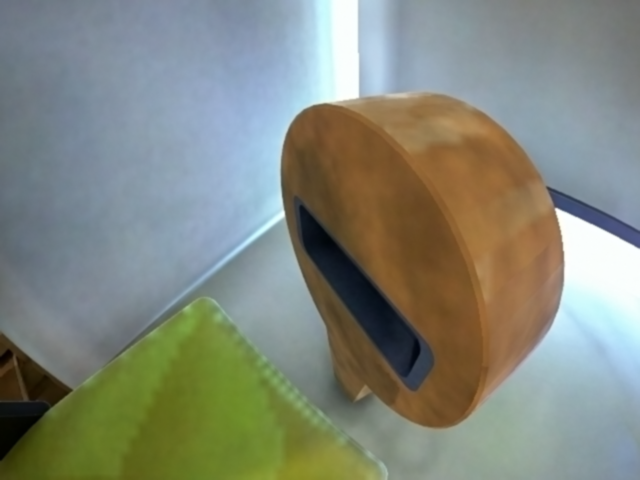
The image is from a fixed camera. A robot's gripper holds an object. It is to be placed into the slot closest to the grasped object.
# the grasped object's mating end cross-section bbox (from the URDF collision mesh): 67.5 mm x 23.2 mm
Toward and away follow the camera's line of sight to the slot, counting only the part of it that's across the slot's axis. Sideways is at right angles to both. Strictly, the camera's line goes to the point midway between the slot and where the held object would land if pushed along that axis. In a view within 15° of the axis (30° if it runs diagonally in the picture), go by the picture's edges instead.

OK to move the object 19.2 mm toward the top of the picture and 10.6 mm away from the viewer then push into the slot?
No. Swing the object's rear end 16° toward the top of the picture and 6° away from the viewer, pivoting on its leading end. Then make that move, and guide it straight in.
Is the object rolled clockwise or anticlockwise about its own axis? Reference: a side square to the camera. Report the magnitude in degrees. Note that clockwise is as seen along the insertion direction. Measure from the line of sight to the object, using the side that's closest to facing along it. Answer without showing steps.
anticlockwise, 20°
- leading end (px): (288, 384)
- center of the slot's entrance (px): (346, 282)
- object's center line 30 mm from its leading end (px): (199, 455)
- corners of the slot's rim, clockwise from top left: (298, 200), (424, 345), (404, 382), (303, 247)
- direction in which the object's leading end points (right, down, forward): [0.70, -0.52, 0.48]
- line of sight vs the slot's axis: 70°
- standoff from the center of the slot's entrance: 30.4 mm
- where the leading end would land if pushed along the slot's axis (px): (387, 333)
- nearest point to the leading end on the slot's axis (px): (257, 321)
